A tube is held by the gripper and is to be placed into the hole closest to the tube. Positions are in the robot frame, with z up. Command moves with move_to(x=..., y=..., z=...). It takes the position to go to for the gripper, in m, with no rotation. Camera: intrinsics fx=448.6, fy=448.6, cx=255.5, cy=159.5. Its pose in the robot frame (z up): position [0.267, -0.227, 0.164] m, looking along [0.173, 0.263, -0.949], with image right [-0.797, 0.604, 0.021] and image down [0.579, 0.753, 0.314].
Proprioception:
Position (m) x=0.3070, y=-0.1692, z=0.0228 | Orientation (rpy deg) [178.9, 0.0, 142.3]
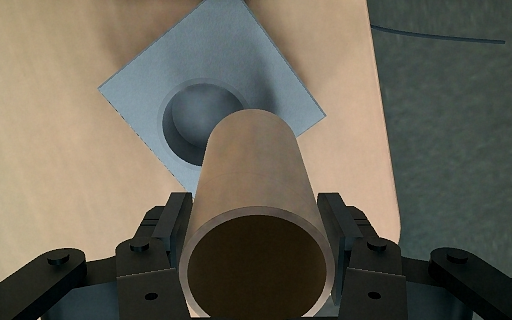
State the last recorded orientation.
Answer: [178.9, 0.0, 142.3]
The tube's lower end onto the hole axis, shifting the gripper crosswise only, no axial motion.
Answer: move_to(x=0.3232, y=-0.1896, z=0.0228)
